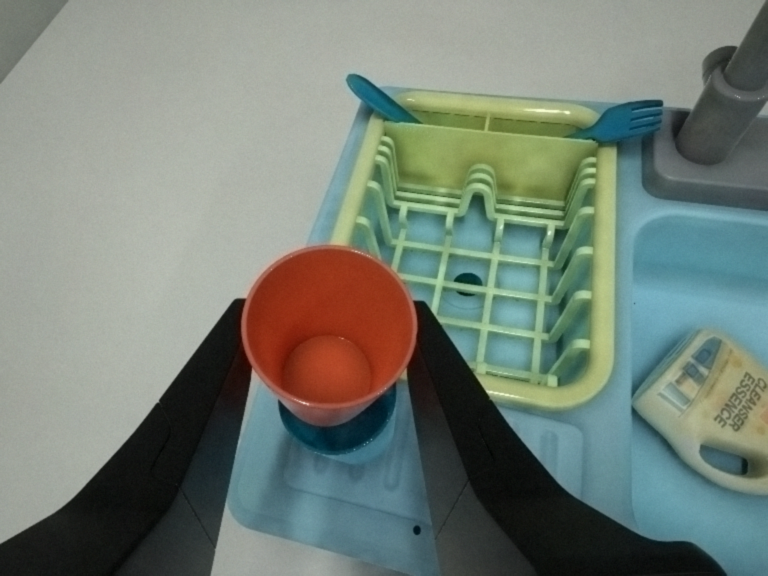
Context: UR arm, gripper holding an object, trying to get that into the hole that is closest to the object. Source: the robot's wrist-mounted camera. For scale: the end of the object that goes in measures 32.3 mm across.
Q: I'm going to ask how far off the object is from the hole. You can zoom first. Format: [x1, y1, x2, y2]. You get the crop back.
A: [240, 280, 460, 500]
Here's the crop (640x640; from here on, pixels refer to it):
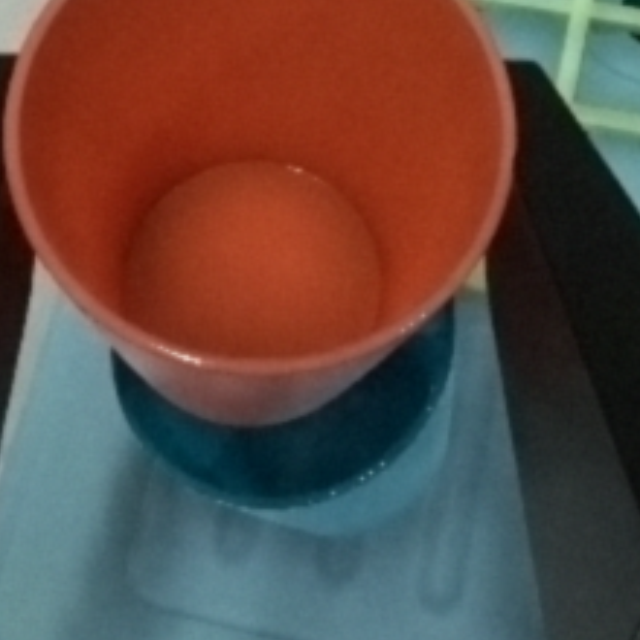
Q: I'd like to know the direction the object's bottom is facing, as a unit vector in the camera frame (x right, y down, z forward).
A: [-0.12, 0.42, 0.90]
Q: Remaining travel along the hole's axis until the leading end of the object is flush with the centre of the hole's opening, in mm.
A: 7.5 mm
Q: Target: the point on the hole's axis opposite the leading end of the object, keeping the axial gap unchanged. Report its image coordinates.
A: (269, 307)
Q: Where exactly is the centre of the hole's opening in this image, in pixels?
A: (281, 327)
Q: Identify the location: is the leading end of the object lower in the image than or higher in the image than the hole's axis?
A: Higher
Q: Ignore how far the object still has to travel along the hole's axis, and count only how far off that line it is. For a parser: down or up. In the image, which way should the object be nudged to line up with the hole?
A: down
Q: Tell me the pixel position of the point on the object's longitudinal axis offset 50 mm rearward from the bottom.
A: (264, 130)
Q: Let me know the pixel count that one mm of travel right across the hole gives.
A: 8.4
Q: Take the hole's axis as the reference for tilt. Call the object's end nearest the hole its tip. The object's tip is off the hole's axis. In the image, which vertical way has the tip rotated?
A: Up
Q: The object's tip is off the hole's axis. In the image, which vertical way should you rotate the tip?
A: Down
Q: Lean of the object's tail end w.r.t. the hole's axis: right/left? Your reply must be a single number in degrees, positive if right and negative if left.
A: 13
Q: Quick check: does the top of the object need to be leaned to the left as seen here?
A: Yes.
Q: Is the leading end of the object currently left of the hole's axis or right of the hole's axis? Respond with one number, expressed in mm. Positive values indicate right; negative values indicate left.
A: -1.9
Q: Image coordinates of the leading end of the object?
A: (253, 288)
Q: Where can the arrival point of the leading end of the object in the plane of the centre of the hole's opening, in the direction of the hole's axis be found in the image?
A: (266, 308)
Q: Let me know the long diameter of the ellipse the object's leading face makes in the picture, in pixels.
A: 276 px
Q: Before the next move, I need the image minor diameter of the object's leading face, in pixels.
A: 267 px
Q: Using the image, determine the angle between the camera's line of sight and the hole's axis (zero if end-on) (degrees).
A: 20 degrees
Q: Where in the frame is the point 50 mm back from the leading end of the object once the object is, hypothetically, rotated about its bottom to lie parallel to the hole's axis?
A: (130, 101)
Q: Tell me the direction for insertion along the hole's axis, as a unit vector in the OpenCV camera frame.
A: [0.10, 0.47, 0.88]
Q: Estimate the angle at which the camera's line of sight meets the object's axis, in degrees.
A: 15 degrees
